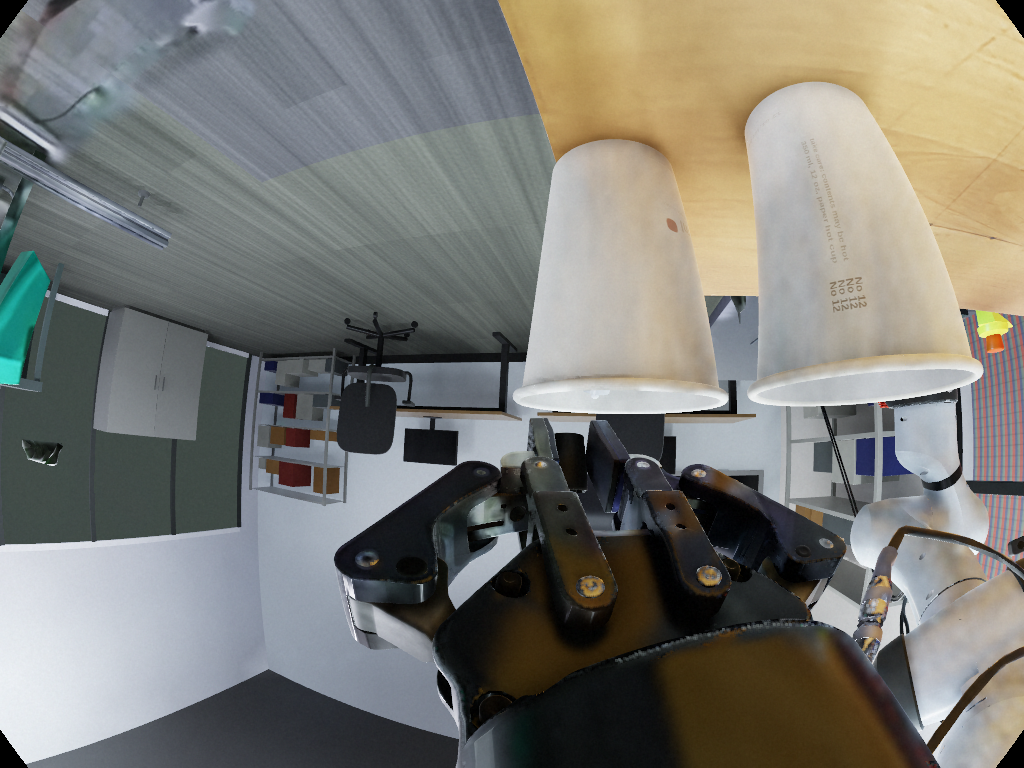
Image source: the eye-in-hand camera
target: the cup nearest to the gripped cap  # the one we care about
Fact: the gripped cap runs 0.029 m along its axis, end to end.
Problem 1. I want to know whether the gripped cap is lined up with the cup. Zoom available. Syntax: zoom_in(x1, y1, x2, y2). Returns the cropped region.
zoom_in(300, 160, 760, 620)
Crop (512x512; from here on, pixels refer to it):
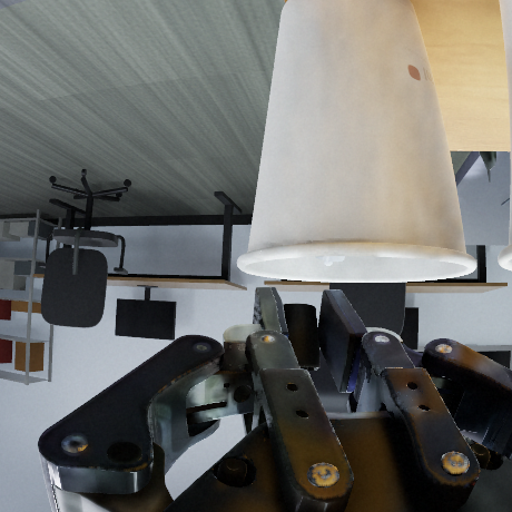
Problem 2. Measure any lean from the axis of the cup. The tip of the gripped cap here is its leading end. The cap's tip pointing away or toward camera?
away
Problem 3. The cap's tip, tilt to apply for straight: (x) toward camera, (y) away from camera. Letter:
x
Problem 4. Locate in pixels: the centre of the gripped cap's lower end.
(295, 307)
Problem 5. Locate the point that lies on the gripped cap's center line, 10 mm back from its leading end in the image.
(295, 333)
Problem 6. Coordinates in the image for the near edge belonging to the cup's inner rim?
(366, 256)
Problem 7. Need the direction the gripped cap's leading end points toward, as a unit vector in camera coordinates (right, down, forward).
[0.03, -0.94, 0.35]
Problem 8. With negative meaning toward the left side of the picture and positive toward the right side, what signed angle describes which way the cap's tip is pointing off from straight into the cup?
-3°
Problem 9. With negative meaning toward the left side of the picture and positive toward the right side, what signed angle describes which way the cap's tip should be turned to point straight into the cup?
+3°
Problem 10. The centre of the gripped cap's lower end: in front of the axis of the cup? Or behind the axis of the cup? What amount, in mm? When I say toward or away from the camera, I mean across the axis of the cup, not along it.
Hard to tell from this view: somewhere between 1.0 mm behind and 15.0 mm behind. I'd look again from closer, or from another side.
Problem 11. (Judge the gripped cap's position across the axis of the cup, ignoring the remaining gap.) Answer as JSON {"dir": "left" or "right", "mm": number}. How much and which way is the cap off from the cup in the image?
{"dir": "left", "mm": 22.8}
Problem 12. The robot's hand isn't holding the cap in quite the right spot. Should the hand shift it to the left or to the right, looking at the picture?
It should shift it to the right.
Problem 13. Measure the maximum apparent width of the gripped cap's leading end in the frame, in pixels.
41
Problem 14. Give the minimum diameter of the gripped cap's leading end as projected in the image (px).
10
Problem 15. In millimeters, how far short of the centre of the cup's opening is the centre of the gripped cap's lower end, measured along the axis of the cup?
13.3 mm
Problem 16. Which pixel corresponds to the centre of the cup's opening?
(356, 272)
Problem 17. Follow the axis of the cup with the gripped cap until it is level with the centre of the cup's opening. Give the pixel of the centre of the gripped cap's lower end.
(296, 272)
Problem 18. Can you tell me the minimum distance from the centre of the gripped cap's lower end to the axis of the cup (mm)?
23.3
